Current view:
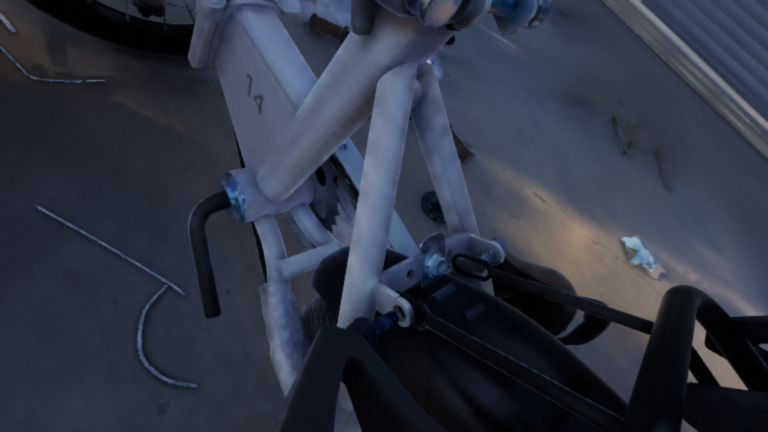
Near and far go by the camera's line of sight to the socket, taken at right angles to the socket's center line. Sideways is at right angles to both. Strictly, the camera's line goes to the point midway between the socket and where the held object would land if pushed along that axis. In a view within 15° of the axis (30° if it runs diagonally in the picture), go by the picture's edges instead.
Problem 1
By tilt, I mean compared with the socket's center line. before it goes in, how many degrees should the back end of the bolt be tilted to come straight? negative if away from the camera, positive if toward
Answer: -17°
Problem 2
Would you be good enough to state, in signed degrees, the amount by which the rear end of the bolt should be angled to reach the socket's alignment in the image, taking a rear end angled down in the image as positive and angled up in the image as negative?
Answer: +3°
